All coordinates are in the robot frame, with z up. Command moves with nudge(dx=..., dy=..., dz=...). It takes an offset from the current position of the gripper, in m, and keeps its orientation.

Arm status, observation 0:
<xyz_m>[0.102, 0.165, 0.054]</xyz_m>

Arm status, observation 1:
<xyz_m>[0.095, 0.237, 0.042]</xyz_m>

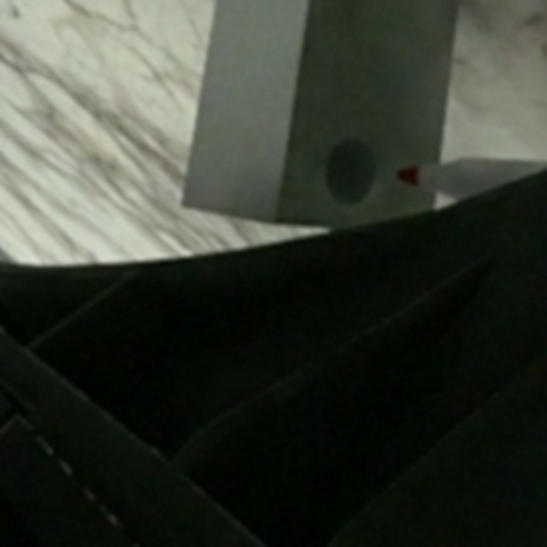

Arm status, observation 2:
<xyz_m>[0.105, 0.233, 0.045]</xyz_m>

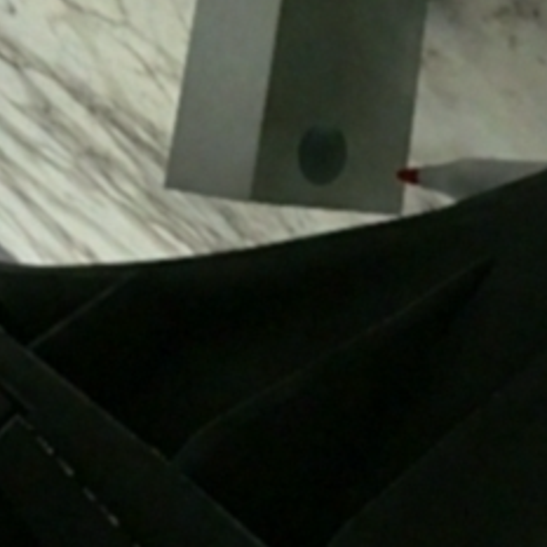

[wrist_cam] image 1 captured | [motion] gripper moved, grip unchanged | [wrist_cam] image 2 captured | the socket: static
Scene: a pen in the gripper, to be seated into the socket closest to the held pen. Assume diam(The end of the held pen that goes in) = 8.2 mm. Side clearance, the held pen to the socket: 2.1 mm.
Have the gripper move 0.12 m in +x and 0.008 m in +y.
nudge(dx=0.120, dy=0.008, dz=0.000)
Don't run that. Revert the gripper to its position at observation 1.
nudge(dx=-0.010, dy=0.004, dz=-0.003)
